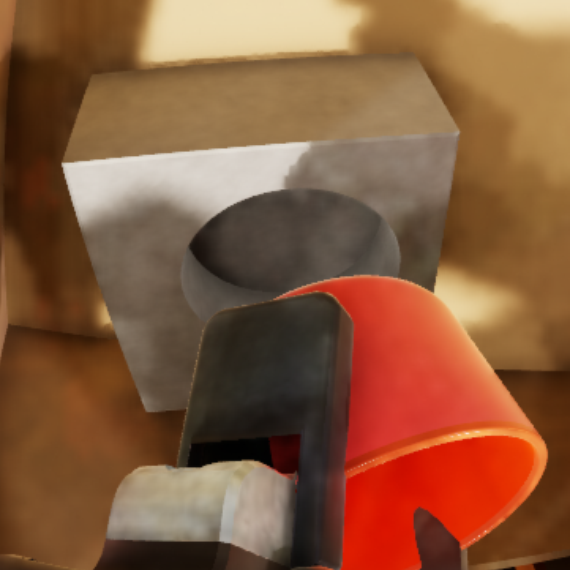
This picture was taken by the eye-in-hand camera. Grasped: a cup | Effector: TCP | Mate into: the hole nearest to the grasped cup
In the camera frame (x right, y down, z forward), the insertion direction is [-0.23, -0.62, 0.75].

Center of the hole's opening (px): (292, 276)
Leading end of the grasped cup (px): (324, 368)
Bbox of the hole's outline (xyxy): [181, 188, 399, 346]
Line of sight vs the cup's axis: 54 deg
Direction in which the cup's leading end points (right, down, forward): [-0.39, -0.57, 0.72]
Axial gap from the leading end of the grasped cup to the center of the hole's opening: 41 mm
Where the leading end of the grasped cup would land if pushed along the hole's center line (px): (297, 224)
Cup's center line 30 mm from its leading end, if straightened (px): (355, 514)
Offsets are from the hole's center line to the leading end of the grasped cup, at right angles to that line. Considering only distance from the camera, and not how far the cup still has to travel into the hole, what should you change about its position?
Move it farther from the camera
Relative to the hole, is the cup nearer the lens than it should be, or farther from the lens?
Nearer
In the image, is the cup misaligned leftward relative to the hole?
No
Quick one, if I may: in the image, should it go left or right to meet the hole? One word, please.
left
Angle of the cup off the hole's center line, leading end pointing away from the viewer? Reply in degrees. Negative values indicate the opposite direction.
1
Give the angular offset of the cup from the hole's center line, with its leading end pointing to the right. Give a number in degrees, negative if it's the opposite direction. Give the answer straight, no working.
-9
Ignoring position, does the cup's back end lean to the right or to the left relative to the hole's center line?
Right
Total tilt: 10 deg
